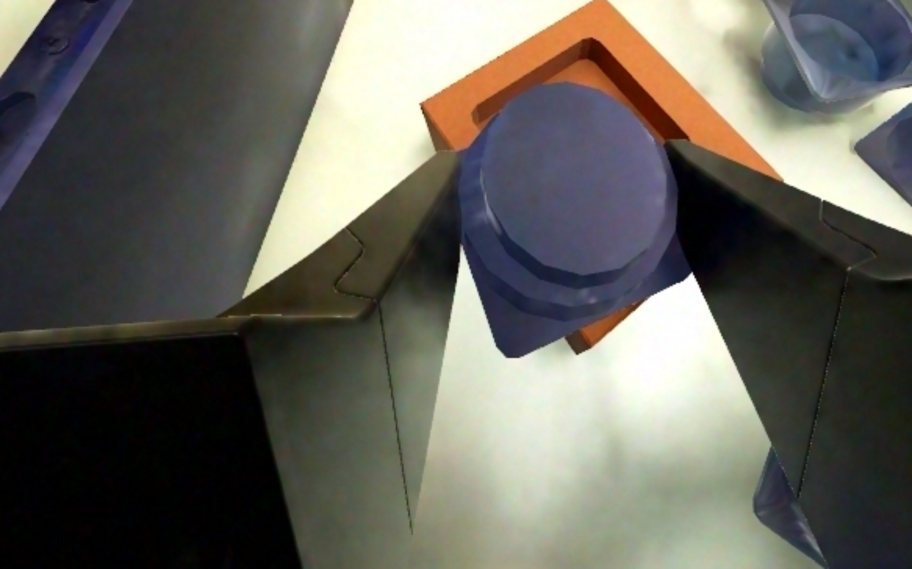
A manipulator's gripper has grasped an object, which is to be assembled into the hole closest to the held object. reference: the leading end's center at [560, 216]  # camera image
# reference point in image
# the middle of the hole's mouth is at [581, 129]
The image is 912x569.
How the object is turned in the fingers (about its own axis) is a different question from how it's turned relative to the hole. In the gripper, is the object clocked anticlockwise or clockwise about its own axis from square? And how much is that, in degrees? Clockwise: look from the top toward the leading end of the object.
anticlockwise, 19 degrees

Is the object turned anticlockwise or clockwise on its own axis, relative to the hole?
clockwise

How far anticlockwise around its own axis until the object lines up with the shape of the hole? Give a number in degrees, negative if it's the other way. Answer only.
14

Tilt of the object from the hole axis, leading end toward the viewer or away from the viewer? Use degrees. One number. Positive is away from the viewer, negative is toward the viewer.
-1

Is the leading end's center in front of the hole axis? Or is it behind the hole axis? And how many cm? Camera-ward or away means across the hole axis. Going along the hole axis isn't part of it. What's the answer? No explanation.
in front, 2.8 cm

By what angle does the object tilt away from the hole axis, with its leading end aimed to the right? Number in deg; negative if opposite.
0
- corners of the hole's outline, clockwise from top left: [465, 112], [592, 33], [698, 146], [567, 248]
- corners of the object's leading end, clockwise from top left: [433, 163], [605, 100], [698, 273], [502, 365]
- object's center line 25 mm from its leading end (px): [571, 177]

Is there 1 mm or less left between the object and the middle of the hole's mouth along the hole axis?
no
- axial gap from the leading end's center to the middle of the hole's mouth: 1.5 cm
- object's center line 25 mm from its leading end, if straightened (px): [571, 178]
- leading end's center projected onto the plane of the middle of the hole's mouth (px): [556, 233]
